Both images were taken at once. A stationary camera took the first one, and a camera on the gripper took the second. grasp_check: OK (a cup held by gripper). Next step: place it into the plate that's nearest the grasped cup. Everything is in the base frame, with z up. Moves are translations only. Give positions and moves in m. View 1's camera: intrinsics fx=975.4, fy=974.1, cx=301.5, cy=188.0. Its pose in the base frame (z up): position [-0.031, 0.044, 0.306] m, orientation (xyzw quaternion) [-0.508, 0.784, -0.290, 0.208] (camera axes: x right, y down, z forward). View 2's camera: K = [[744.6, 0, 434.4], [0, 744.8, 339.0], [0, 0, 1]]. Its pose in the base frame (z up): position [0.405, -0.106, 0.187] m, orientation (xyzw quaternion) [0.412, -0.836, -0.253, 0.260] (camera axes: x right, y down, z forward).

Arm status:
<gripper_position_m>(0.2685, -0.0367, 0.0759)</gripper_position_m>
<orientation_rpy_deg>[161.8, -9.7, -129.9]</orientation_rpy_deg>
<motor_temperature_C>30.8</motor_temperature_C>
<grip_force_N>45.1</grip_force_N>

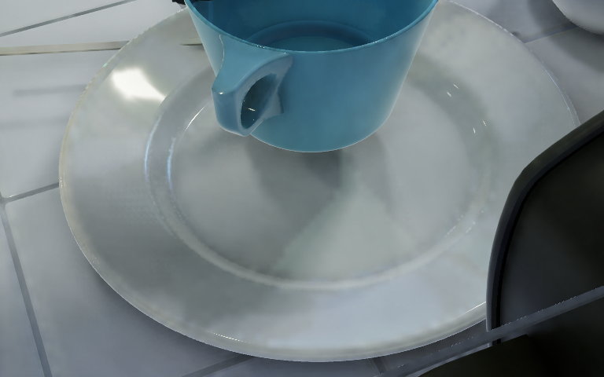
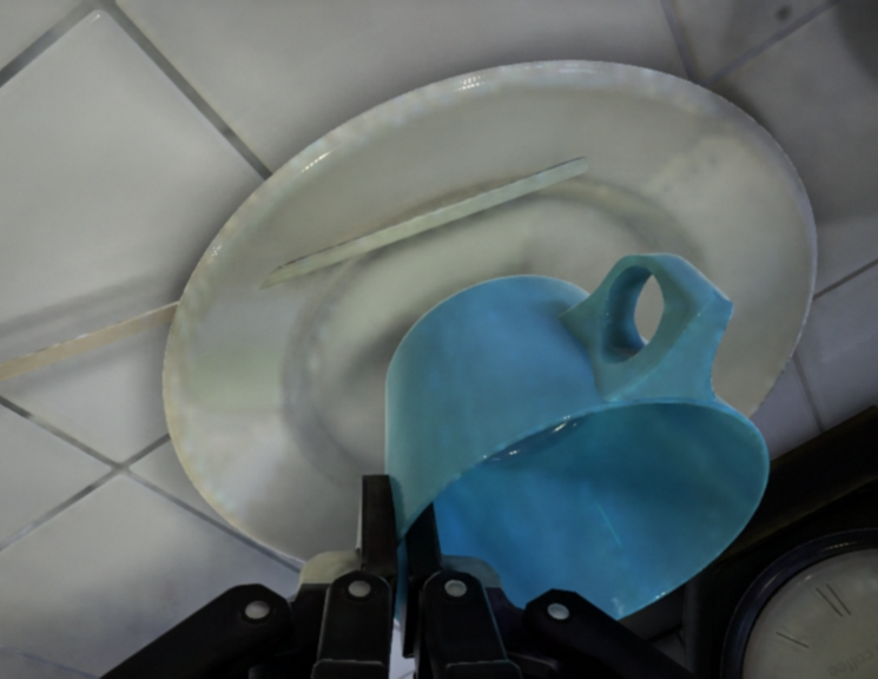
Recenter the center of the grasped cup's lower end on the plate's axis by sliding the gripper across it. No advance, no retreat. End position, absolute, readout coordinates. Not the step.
(0.2503, -0.0328, 0.0759)
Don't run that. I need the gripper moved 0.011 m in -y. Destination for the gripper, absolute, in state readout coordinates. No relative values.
(0.2685, -0.0477, 0.0759)
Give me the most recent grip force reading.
45.1 N
